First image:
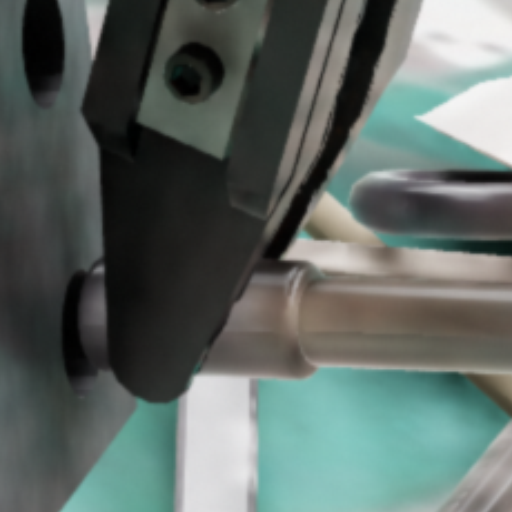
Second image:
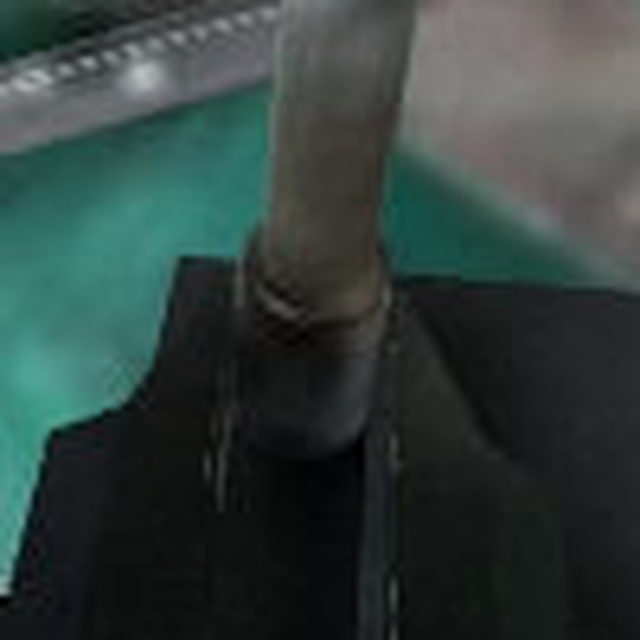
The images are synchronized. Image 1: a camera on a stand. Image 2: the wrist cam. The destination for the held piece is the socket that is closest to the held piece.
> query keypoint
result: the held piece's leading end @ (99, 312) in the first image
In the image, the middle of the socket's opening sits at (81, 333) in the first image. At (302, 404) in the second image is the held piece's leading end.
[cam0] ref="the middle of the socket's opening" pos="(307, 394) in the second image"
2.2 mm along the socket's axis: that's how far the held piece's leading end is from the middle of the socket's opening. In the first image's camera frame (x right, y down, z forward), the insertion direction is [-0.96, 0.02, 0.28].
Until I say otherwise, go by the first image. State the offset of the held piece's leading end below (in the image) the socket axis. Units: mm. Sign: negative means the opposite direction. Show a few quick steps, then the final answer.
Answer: Leading end at (99, 312), socket at (81, 333)
Gap along the axis ≈ 2.2 mm
Pushed straight in, it lands at (78, 312)
Its miss has a component of 20.8 px toward the top of the picture
Scale that way ≈ 9.92 px/mm
Offset = 20.8 / 9.92 = 2.1 mm
Answer: -2.1
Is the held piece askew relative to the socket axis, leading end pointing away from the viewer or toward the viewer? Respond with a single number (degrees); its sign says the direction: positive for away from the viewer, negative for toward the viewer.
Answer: +7
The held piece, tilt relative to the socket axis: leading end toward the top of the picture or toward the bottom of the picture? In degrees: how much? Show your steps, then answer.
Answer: Leading end at (99, 312)
30 mm back along its center line: (377, 323)
If it were straight, that would be at (389, 307)
The difference has a component of 15.3 px toward the bottom of the picture
At about 10.18 px/mm, that's 15.3 / 10.18 = 1.5 mm
Its tail end leans asin(1.5 / 30) = 3° that way, so its leading end points toward the top of the picture
Answer: Up, 3 degrees
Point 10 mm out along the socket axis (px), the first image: (176, 332)
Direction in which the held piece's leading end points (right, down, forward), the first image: [-0.92, -0.04, 0.39]
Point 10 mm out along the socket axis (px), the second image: (297, 333)
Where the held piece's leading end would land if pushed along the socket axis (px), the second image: (304, 416)
